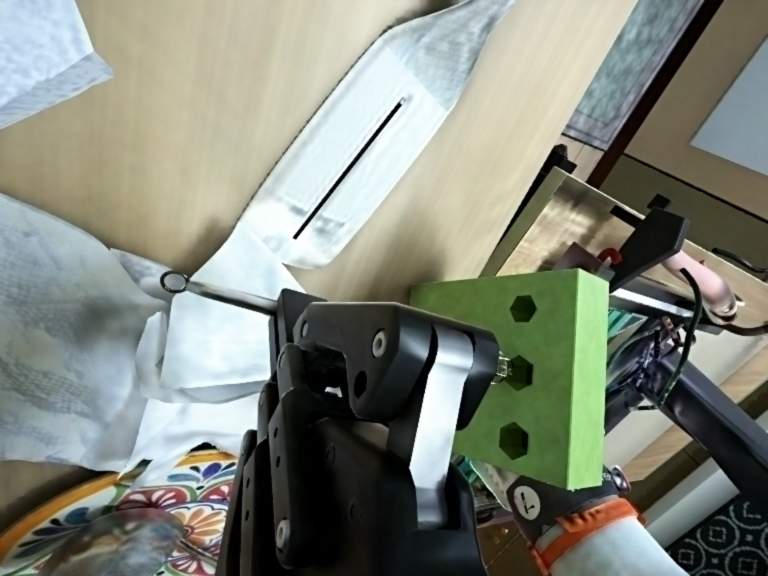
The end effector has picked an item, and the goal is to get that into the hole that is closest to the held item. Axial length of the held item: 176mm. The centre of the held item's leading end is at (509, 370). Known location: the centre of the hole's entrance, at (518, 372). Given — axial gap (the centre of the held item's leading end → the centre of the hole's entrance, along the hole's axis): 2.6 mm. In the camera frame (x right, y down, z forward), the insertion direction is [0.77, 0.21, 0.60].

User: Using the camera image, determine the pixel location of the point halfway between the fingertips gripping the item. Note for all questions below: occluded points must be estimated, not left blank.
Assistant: (299, 309)

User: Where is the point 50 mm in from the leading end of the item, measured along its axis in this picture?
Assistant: (436, 351)

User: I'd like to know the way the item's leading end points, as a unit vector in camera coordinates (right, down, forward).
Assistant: [0.86, 0.28, 0.43]

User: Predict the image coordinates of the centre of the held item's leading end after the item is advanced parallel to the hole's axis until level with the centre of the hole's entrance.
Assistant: (512, 371)

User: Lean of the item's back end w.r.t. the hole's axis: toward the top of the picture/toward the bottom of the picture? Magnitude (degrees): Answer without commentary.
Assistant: up, 4 deg

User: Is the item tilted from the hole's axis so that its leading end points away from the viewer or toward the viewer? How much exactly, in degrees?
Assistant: toward, 10 deg

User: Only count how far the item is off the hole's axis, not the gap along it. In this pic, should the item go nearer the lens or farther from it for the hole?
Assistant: Nearer

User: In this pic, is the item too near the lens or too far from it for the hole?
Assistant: Too far
